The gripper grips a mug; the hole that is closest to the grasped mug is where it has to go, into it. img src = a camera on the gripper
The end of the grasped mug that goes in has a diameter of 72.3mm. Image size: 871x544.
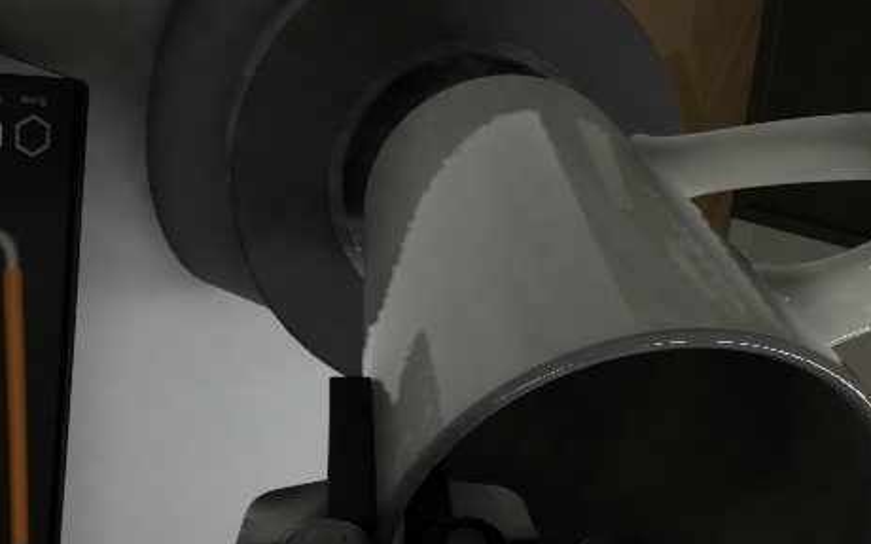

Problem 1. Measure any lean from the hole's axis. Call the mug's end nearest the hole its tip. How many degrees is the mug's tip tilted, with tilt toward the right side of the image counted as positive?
6°

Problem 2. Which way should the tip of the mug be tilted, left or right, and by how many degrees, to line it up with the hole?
Left, 6 degrees

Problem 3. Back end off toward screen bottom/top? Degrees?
Toward screen bottom, 13°

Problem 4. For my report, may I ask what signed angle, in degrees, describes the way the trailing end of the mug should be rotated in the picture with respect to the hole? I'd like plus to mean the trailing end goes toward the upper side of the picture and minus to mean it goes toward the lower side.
+13°
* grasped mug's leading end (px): (502, 207)
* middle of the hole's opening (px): (472, 186)
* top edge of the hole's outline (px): (470, 52)
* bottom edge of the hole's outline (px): (475, 310)
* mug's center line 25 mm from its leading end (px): (520, 253)
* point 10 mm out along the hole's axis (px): (481, 193)
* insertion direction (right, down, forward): [-0.30, -0.31, 0.90]
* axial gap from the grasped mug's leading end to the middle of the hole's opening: 28 mm
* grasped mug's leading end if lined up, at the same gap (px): (499, 207)
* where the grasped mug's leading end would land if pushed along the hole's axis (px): (475, 186)
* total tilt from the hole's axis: 14°
